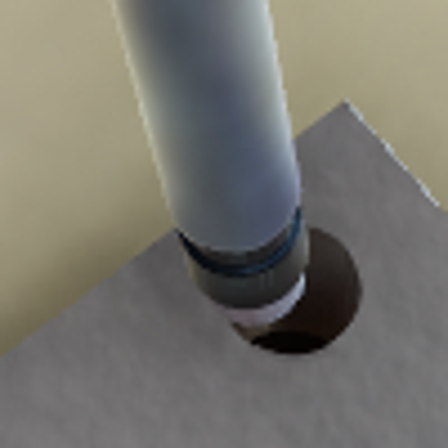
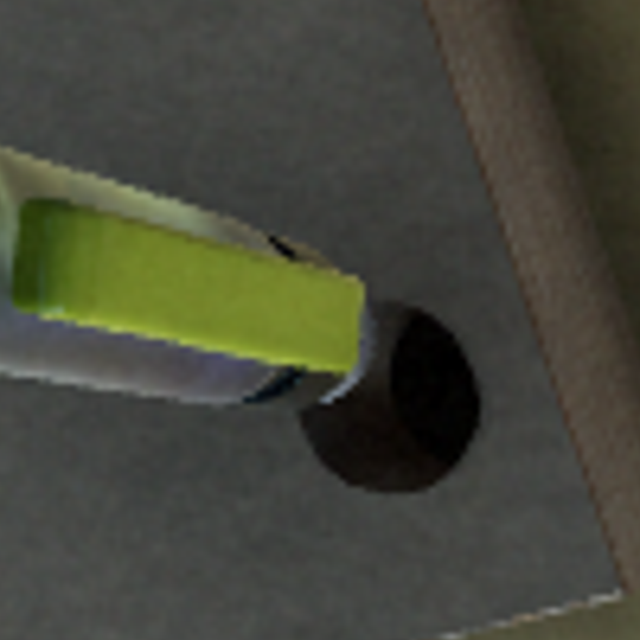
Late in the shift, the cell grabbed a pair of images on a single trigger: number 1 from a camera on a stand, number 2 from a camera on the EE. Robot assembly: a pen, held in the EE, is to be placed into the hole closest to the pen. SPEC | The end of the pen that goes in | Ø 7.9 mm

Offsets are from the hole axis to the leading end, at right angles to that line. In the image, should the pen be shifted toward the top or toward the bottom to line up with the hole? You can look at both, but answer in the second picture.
Toward the bottom

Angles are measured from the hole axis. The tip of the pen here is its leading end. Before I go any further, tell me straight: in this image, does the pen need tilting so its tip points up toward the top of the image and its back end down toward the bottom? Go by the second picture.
Yes

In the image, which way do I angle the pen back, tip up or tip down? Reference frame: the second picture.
Tip up

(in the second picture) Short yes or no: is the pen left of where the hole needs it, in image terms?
Yes
